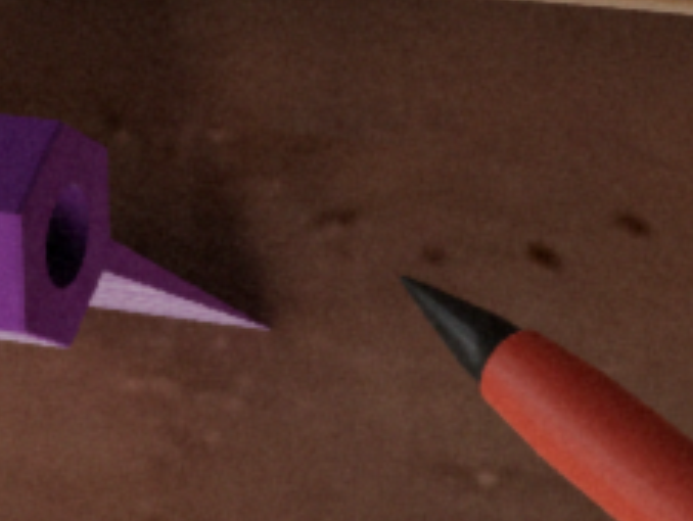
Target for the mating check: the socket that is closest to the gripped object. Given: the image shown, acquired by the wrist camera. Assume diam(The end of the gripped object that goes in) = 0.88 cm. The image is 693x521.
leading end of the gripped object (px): (401, 277)
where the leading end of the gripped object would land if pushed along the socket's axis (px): (74, 237)
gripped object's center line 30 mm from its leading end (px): (649, 475)

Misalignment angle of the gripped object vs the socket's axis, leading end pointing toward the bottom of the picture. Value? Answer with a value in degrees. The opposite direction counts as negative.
-27

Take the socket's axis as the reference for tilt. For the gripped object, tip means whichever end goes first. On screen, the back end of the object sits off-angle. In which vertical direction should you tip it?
Up
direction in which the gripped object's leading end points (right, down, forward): [-0.66, -0.47, 0.59]
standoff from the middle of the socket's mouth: 32 mm

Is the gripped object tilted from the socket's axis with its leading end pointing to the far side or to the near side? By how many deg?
far side, 21 degrees

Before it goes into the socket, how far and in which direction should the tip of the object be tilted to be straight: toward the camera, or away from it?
21° toward the camera
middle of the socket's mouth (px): (68, 236)
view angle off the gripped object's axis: 59 degrees

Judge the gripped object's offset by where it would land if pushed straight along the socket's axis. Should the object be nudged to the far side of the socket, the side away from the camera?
No

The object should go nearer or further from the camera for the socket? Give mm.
Nearer, 2 mm.
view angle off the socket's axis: 67 degrees
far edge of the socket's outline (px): (88, 239)
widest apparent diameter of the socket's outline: 106 px
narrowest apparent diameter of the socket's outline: 41 px
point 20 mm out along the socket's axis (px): (272, 261)
